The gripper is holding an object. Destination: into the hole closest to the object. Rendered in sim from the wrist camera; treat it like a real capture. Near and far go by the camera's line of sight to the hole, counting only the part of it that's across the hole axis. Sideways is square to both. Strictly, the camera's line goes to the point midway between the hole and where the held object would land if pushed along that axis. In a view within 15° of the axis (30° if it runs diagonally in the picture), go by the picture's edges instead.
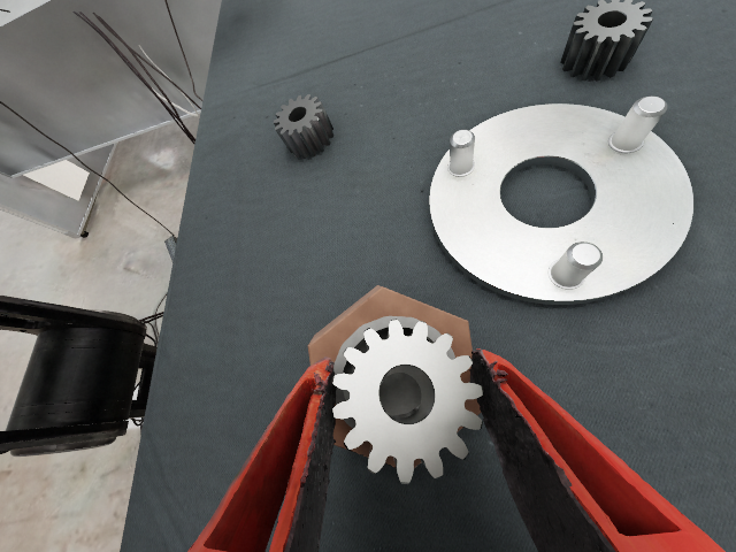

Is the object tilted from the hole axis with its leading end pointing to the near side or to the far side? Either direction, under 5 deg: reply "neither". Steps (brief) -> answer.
Leading end at [400, 394]
20 mm back along its center line: [405, 393]
If it were straight, that would be at [411, 421]
The difference has a component of 25.8 px to the near side
At about 3.4 px/mm, that's 25.8 / 3.4 = 7.6 mm
Its tail end leans asin(7.6 / 20) = 22° that way, so its leading end points to the far side
Answer: far side
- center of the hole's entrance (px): [396, 380]
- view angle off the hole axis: 21 deg
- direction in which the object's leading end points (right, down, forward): [0.03, 0.38, 0.92]
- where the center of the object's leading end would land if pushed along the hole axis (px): [394, 381]
